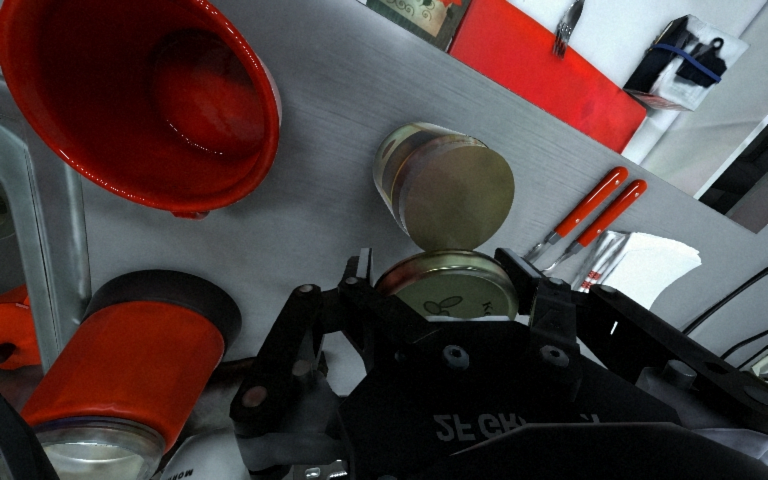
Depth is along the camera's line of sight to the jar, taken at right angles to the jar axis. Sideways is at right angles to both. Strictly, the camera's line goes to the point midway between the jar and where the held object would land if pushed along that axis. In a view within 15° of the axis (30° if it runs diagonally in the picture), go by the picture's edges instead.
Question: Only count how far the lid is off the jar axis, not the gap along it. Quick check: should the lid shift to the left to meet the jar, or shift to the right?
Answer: It should shift to the right.
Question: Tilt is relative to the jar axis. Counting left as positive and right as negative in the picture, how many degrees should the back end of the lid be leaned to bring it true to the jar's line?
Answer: -13.6°
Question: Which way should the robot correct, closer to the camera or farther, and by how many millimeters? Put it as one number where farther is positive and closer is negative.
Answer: -18.5 mm
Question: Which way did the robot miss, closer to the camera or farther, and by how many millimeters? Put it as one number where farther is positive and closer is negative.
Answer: +18.5 mm
